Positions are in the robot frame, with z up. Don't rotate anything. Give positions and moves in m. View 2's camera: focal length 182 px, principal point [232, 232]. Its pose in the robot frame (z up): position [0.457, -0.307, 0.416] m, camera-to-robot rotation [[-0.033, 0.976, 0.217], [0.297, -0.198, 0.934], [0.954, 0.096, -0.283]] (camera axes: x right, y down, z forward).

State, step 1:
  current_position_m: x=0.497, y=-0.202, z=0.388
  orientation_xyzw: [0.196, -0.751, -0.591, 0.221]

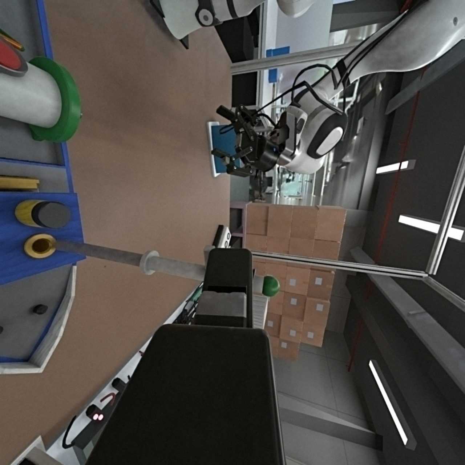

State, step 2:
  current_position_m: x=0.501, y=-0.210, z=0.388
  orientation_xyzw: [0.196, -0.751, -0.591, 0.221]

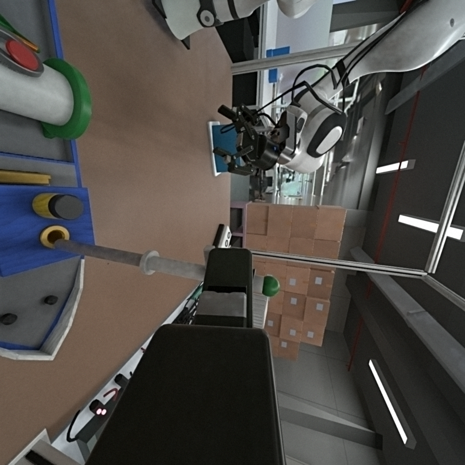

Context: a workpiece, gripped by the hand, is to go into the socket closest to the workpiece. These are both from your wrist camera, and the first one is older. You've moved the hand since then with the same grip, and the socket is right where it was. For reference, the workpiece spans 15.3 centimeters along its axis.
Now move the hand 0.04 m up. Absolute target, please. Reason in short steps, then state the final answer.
Now at x=0.501, y=-0.210, z=0.388
Move by x=0.000, y=0.000, z=0.040
x: 0.501 + 0.000 = 0.501
y: -0.210 + 0.000 = -0.210
z: 0.388 + 0.040 = 0.428
Final answer: x=0.501, y=-0.210, z=0.428

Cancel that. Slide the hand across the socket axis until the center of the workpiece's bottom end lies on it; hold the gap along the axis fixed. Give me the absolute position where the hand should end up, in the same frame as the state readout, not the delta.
x=0.496, y=-0.209, z=0.388

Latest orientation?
[0.196, -0.751, -0.591, 0.221]
